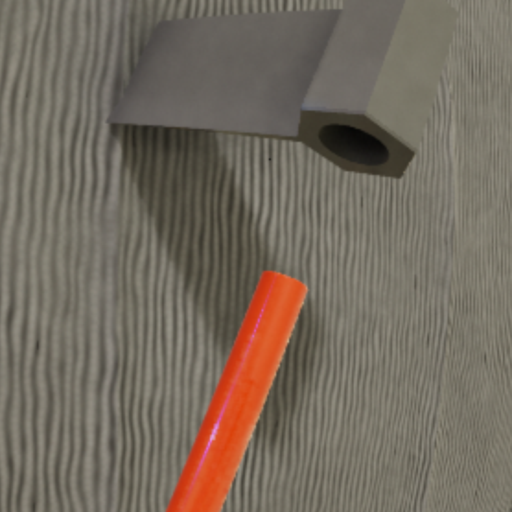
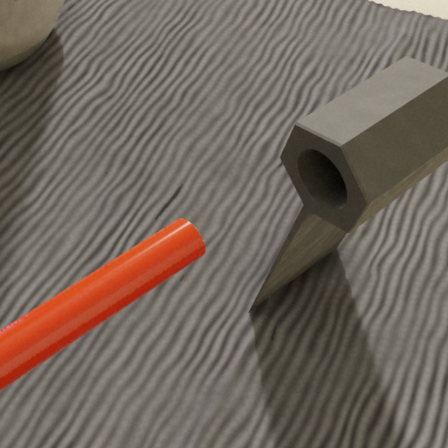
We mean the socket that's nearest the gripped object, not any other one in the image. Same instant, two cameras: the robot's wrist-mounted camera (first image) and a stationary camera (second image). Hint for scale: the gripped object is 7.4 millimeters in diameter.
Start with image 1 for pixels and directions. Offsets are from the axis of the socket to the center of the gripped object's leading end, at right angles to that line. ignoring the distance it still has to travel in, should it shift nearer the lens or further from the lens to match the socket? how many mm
further from the lens, 3.8 mm

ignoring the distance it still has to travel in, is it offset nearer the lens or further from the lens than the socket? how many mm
nearer the lens, 3.8 mm

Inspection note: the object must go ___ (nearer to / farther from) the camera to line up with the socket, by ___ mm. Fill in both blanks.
Farther from, 3.8 mm

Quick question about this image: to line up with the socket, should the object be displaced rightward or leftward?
It should be displaced rightward.
